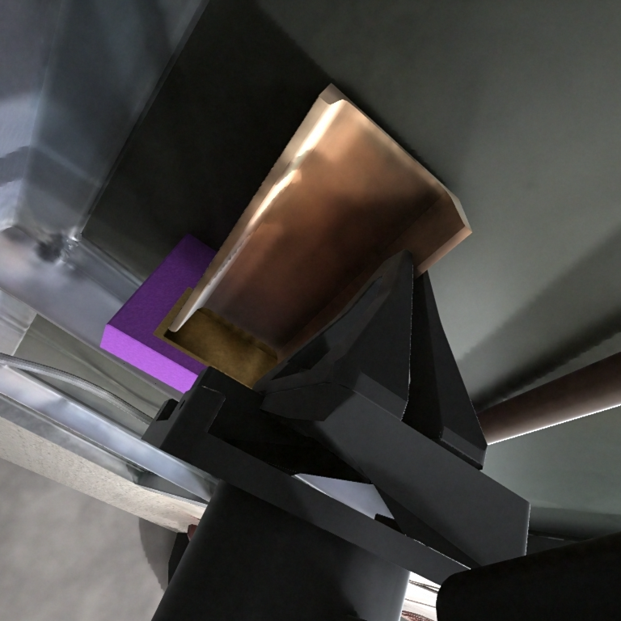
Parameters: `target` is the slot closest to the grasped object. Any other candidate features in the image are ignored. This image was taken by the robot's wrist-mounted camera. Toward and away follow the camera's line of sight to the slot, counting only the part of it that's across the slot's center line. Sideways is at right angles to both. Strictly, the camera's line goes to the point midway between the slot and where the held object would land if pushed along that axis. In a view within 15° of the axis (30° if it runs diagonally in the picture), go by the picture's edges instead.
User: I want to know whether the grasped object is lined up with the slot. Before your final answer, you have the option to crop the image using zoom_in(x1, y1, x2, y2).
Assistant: zoom_in(90, 120, 460, 490)
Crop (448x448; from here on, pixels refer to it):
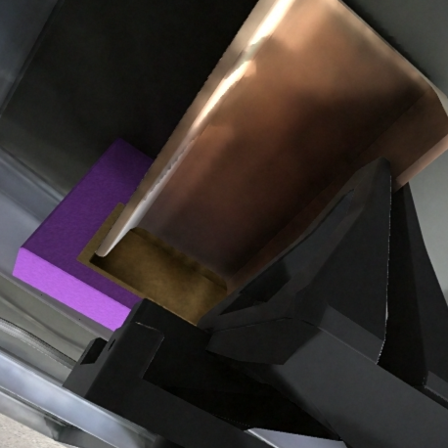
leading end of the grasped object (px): [176, 269]
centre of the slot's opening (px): [172, 273]
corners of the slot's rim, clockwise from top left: [125, 210], [241, 284], [219, 338], [88, 261]
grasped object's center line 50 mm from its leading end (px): [234, 203]
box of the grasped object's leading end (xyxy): [94, 209, 242, 331]
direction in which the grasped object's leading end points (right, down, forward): [-0.58, 0.57, 0.58]
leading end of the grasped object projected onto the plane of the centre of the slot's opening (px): [171, 273]
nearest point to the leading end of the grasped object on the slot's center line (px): [176, 269]
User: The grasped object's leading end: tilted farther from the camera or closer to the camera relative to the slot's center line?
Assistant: closer
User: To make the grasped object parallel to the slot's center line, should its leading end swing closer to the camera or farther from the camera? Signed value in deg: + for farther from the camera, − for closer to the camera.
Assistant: +11
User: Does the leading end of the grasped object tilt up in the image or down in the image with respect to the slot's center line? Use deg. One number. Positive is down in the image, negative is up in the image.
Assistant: +3
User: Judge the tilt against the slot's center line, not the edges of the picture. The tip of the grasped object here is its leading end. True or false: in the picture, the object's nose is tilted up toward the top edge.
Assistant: False
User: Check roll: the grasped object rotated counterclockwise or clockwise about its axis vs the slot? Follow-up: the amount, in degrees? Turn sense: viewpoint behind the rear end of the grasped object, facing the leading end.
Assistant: counterclockwise, 1°
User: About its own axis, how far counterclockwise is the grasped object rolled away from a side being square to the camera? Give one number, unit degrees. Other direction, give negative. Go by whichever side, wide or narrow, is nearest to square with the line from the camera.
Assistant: +12
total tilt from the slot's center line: 12°
